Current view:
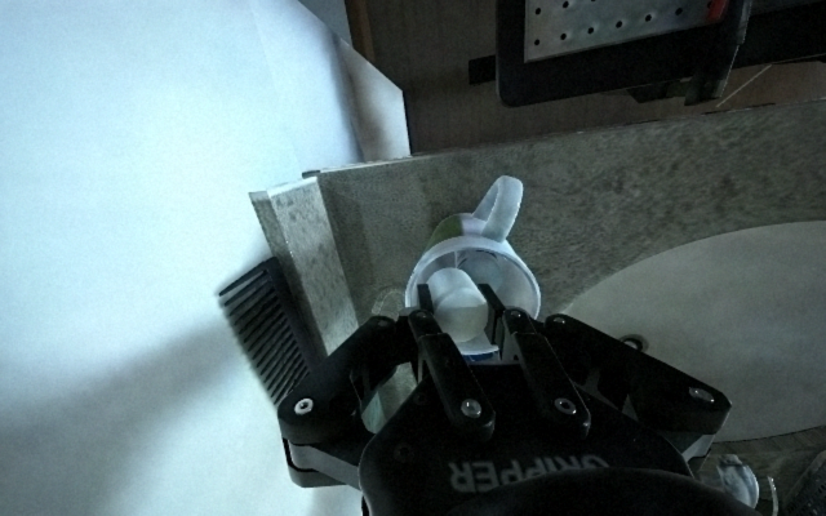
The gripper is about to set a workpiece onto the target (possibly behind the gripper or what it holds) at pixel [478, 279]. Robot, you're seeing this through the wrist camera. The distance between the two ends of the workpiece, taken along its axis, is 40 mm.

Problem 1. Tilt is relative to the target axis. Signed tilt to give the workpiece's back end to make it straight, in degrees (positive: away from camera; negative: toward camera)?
+10°
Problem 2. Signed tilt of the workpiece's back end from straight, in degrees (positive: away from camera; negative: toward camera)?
-10°
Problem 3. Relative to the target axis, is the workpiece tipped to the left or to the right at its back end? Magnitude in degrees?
Right, 11 deg
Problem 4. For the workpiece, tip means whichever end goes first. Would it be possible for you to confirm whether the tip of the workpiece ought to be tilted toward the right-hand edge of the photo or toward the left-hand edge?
It ought to be tilted toward the right-hand edge.
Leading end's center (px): (448, 290)
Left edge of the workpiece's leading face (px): (424, 293)
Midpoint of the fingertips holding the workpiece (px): (451, 296)
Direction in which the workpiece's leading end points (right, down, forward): [-0.02, -0.25, 0.97]
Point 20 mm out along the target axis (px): (481, 293)
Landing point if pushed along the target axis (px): (449, 278)
